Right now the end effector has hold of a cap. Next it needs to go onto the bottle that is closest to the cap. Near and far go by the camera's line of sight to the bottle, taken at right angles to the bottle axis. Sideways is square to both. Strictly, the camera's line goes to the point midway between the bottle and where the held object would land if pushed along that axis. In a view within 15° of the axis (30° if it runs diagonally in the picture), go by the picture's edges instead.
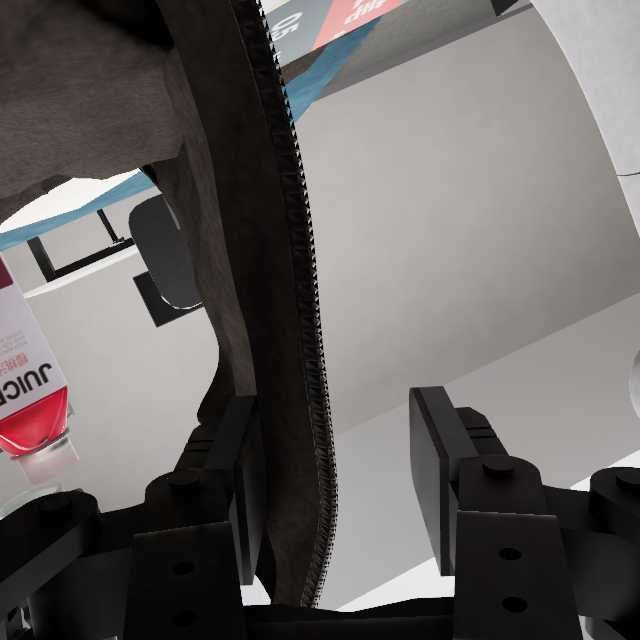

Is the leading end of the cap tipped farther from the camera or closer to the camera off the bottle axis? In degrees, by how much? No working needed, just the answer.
Closer, 5 deg
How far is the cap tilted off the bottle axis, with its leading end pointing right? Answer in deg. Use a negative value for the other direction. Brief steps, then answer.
Leading end at (30, 498)
10 mm back along its center line: (36, 512)
If it were straight, that would be at (37, 512)
The difference has a component of 1.1 px left
At about 1.71 px/mm, that's 1.1 / 1.71 = 0.6 mm
Its rear end leans asin(0.6 / 10) = 3° that way, so its leading end points right
Answer: 3
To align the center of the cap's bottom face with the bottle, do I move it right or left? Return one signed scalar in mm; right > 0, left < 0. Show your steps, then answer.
Leading end at (30, 498), bottle at (54, 471)
Gap along the axis ≈ 6.2 mm
Pushed straight on, it lands at (25, 490)
Its miss has a component of 34.2 px left
Scale that way ≈ 1.67 px/mm
Offset = 34.2 / 1.67 = 20.5 mm
Answer: 20.5
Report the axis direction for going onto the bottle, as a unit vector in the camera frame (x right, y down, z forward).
[-0.40, -0.90, -0.16]
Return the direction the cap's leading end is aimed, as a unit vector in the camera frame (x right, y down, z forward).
[-0.31, -0.93, -0.21]
